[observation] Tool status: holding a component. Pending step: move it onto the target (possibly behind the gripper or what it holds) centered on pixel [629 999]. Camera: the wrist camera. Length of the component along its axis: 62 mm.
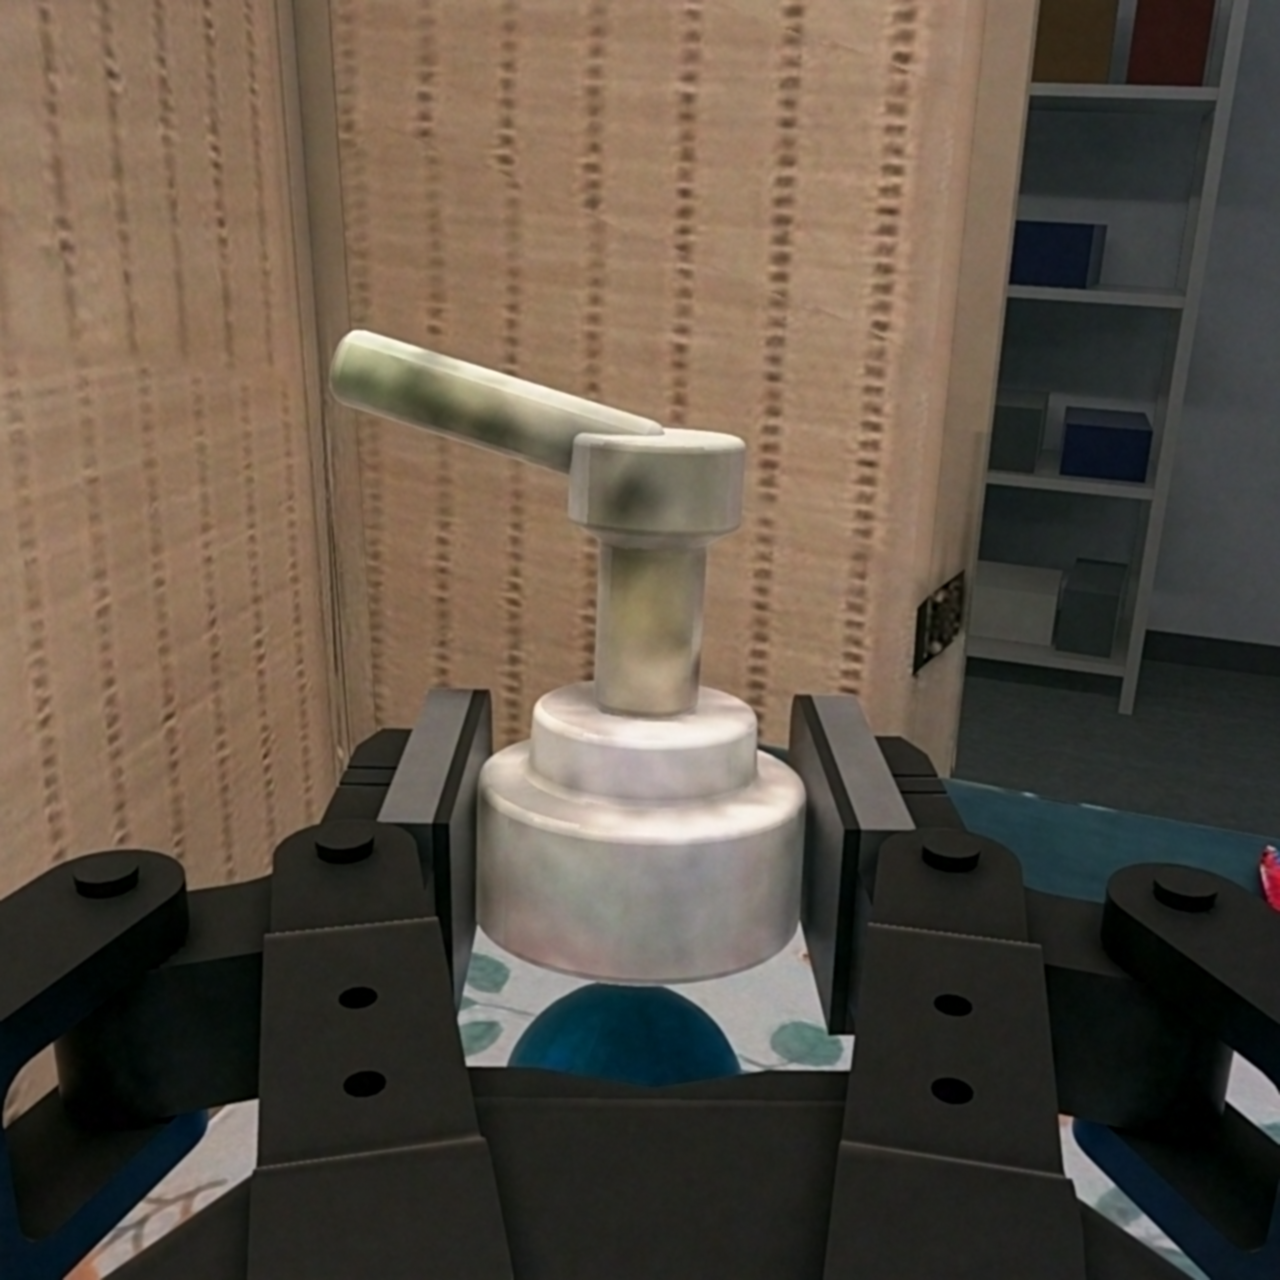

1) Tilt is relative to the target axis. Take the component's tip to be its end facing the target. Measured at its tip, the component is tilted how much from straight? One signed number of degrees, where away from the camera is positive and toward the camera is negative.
-4°
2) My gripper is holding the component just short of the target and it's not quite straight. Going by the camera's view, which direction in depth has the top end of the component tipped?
Away from the camera
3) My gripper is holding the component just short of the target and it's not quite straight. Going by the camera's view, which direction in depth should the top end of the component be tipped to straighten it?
Toward the camera
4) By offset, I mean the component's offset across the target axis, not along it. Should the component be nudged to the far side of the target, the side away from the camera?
Yes
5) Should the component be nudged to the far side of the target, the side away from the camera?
Yes
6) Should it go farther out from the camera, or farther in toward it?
Farther out from the camera, 4.4 mm.
